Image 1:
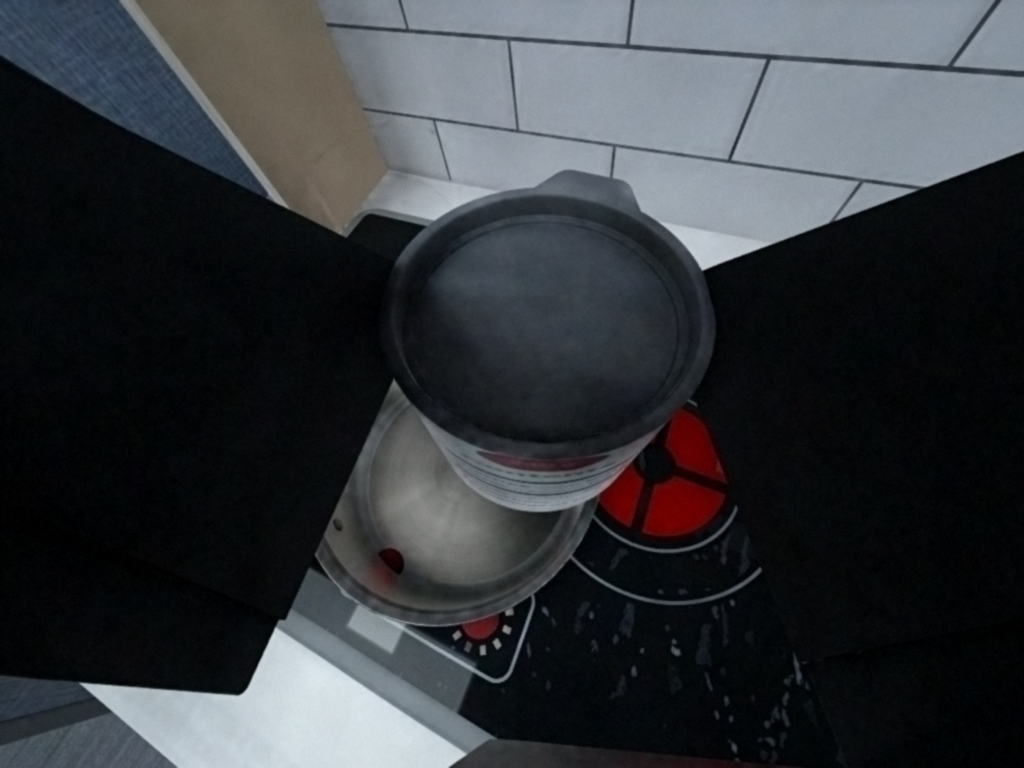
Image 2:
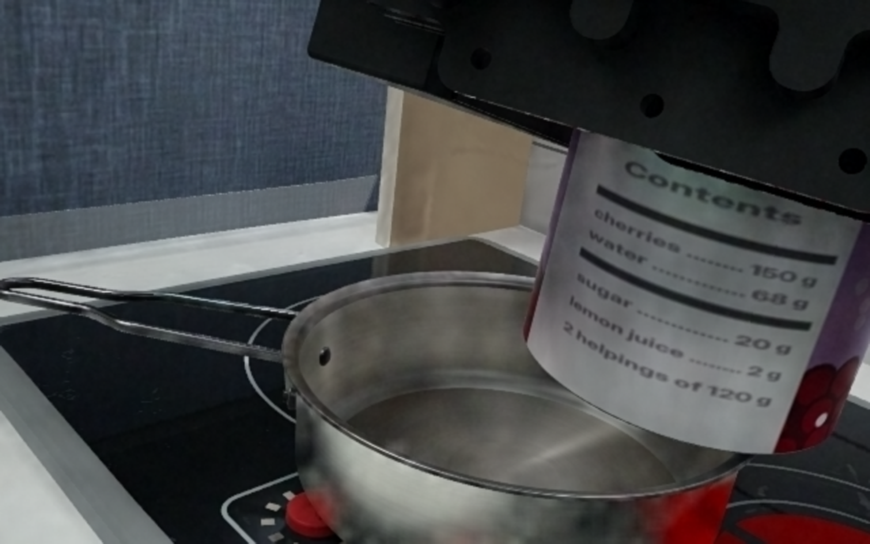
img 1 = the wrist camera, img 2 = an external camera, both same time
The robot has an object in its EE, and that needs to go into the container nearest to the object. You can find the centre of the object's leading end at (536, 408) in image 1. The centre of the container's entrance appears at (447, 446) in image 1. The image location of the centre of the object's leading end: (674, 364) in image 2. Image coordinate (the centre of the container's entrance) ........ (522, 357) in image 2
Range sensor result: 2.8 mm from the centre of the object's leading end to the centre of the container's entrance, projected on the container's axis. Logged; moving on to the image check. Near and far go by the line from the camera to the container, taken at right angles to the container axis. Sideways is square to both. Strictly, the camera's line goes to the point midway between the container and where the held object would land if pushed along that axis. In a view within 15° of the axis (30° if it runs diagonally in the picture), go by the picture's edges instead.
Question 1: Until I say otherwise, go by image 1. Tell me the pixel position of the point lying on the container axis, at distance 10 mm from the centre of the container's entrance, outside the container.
(438, 435)
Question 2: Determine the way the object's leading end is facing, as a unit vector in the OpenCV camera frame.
[0.03, 0.45, 0.89]
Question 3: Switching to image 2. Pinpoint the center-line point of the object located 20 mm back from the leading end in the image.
(703, 276)
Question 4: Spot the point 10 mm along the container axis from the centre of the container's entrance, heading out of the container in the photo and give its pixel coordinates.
(529, 312)
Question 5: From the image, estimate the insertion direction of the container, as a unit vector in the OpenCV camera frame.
[-0.11, 0.93, 0.34]
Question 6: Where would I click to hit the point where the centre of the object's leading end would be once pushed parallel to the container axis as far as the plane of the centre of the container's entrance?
(671, 376)
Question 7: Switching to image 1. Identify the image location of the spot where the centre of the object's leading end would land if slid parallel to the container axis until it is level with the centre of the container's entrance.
(537, 411)
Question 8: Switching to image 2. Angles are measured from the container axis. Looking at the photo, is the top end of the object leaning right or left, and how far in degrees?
Right, 5°
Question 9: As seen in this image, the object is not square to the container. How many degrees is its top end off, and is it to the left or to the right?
5 degrees, to the right
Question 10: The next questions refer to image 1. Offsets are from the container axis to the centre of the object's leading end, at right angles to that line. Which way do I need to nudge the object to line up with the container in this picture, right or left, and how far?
Left, 31 mm
